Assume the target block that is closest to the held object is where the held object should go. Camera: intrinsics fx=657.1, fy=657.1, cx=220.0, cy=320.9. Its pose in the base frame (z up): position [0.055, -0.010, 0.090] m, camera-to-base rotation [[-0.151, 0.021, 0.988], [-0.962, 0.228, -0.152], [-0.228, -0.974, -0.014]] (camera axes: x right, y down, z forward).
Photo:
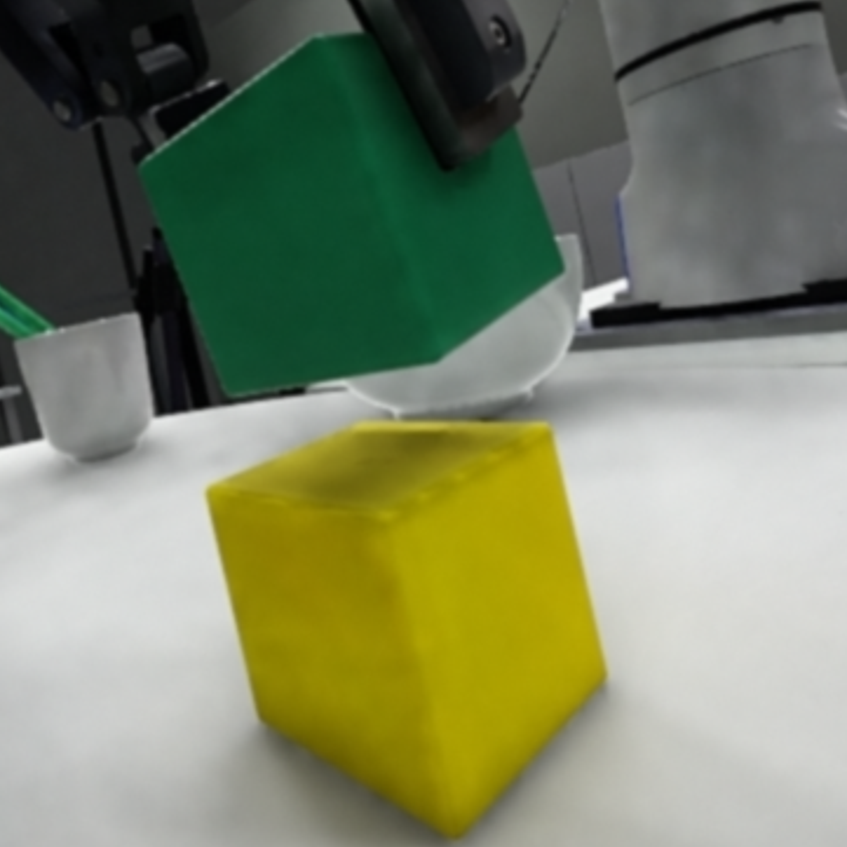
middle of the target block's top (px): (368, 454)
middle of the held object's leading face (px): (392, 338)
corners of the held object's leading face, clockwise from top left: (224, 400), (365, 322), (571, 272), (439, 366)
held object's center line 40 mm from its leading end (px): (319, 143)
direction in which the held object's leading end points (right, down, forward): [0.36, 0.93, 0.05]
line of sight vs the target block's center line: 75 degrees
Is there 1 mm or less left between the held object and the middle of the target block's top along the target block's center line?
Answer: no
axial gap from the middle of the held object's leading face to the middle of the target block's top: 21.3 mm
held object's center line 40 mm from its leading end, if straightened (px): (346, 136)
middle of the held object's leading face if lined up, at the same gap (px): (344, 349)
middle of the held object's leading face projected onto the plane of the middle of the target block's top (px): (417, 445)
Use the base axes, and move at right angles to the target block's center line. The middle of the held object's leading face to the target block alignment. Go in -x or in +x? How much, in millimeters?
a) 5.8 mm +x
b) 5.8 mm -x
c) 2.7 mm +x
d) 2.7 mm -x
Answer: c
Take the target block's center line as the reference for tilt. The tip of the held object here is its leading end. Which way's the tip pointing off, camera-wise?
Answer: Away from the camera.
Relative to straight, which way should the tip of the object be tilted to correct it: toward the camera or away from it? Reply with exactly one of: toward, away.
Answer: toward
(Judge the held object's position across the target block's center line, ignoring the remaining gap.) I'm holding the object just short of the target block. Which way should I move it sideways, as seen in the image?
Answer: Left.
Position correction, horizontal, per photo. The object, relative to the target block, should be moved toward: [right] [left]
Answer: Left
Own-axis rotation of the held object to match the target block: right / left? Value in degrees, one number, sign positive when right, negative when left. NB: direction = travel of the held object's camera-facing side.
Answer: -5
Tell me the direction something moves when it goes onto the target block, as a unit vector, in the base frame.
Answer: [0.00, 0.00, -1.00]
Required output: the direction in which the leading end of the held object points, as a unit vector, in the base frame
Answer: [0.02, -0.15, -0.99]
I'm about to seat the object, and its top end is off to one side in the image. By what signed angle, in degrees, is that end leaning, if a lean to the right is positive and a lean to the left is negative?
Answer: -7°
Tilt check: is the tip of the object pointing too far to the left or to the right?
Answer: right
